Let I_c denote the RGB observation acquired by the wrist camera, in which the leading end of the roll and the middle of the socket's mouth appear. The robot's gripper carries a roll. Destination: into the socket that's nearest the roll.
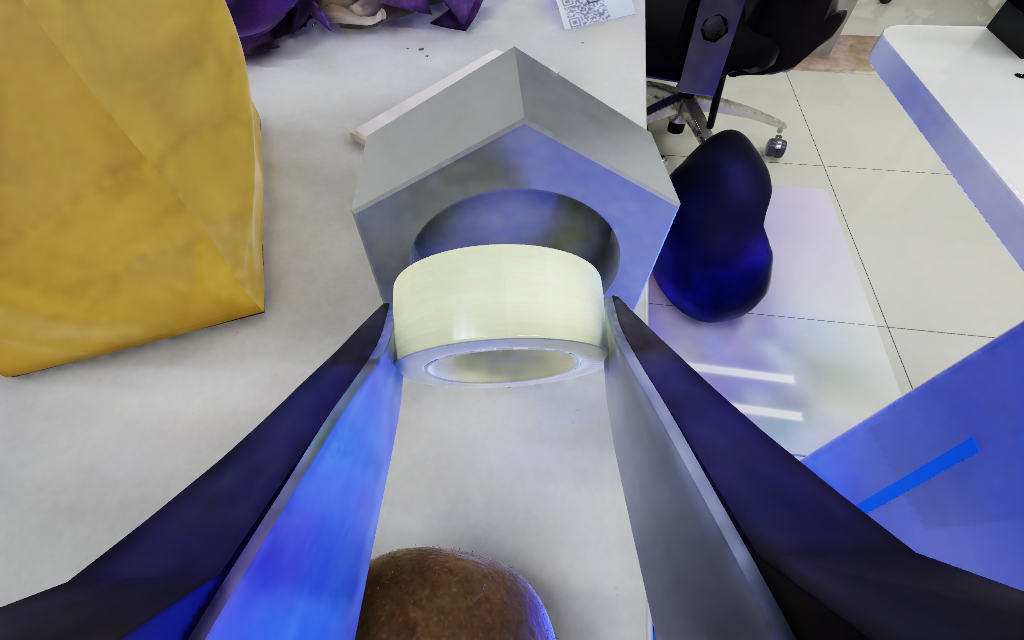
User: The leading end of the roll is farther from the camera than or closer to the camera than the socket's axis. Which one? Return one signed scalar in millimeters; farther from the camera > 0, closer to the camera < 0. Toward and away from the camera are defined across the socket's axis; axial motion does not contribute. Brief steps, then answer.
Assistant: Leading end at (498, 291), socket at (516, 272)
Gap along the axis ≈ 9.3 mm
Pushed straight in, it lands at (497, 260)
Its miss has a component of 13.0 px closer to the camera
Scale that way ≈ 2.78 px/mm
Offset = 13.0 / 2.78 = 4.7 mm
Answer: -4.7

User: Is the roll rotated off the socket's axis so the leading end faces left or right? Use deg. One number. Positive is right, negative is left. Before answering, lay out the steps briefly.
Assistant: Leading end at (498, 291)
10 mm back along its center line: (501, 334)
If it were straight, that would be at (501, 328)
The difference has a component of 0.5 px left
At about 4.66 px/mm, that's 0.5 / 4.66 = 0.1 mm
Its rear end leans asin(0.1 / 10) = 1° that way, so its leading end points right
Answer: +1

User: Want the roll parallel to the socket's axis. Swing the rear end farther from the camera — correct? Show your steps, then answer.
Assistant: If it were straight, the roll would be seen about 51° from end-on
It's seen about 68° from end-on
Its rear end leans 68 - 51 = 17° farther from the camera, so its leading end points closer to the camera
Answer: No

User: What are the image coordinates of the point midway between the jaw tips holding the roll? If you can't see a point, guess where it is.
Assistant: (499, 316)

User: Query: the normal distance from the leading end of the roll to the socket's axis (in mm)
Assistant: 6.4 mm
